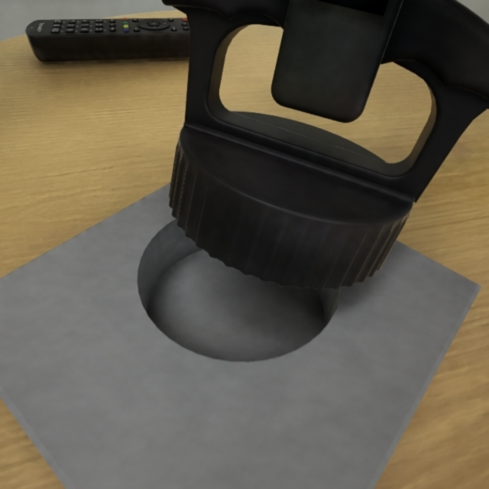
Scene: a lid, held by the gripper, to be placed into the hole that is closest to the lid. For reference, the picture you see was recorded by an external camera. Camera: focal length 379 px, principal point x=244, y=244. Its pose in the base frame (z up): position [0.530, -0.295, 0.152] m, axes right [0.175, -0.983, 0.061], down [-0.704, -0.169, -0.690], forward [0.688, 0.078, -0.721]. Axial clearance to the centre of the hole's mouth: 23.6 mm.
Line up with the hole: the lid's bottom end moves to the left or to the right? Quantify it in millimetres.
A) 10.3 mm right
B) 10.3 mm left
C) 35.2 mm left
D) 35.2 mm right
B
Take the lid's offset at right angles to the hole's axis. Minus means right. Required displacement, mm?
10.3 mm
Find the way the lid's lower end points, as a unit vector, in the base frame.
[-0.20, 0.14, -0.97]
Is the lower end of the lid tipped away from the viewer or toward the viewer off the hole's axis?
toward
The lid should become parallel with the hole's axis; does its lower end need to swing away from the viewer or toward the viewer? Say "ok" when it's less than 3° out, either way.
away
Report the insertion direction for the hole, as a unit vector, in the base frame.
[0.00, 0.00, -1.00]
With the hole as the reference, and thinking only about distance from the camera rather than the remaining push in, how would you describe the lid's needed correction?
Closer to the camera
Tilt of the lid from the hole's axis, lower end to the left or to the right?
left
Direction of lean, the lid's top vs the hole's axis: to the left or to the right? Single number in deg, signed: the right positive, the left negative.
9
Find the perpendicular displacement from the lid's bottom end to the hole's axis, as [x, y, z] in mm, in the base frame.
[-4.7, 10.0, 0.0]
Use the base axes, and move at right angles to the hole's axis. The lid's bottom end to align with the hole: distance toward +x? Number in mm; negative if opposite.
-4.7
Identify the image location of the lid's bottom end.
x=278, y=215
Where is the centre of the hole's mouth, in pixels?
x=240, y=268
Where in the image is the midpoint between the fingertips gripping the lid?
x=319, y=101
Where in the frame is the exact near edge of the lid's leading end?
x=278, y=287
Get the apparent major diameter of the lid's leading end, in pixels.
223 px
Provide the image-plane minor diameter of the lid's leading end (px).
111 px
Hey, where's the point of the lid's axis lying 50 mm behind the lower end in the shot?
x=336, y=42
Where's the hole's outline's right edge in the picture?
x=341, y=281
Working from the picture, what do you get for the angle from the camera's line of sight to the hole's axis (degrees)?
40°
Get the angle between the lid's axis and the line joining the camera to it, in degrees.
61°
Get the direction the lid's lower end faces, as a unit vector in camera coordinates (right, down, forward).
[-0.23, 0.79, 0.57]
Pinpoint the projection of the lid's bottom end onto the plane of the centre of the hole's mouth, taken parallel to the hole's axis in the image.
x=270, y=263
